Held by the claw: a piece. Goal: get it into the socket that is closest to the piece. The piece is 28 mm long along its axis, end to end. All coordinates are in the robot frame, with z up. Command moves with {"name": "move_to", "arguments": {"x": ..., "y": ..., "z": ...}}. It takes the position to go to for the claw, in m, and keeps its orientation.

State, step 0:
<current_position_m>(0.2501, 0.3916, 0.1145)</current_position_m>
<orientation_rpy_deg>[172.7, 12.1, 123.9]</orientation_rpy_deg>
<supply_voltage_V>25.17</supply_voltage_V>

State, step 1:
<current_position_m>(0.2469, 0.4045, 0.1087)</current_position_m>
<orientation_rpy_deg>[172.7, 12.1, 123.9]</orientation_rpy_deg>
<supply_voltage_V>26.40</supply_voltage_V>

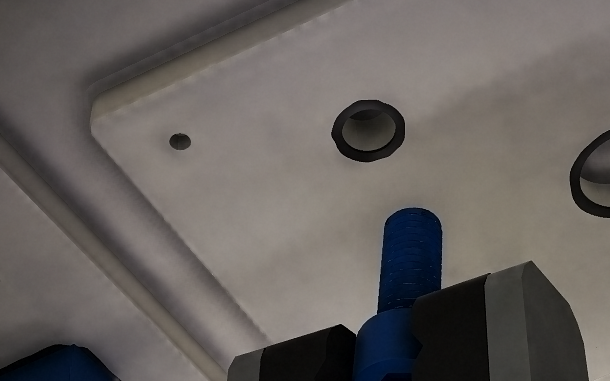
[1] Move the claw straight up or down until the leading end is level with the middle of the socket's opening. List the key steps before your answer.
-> Now at (0.2469, 0.4045, 0.1087)
Move by (0.0000, 0.0000, -0.0350)
x: 0.2469 + 0.0000 = 0.2469
y: 0.4045 + 0.0000 = 0.4045
z: 0.1087 - 0.0350 = 0.0737
Final answer: {"name": "move_to", "arguments": {"x": 0.2469, "y": 0.4045, "z": 0.0737}}

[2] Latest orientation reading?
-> [172.7, 12.1, 123.9]

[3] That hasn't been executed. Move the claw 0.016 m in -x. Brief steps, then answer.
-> Now at (0.2469, 0.4045, 0.1087)
Move by (-0.0160, 0.0000, 0.0000)
x: 0.2469 - 0.0160 = 0.2309
y: 0.4045 + 0.0000 = 0.4045
z: 0.1087 + 0.0000 = 0.1087
Final answer: {"name": "move_to", "arguments": {"x": 0.2309, "y": 0.4045, "z": 0.1087}}
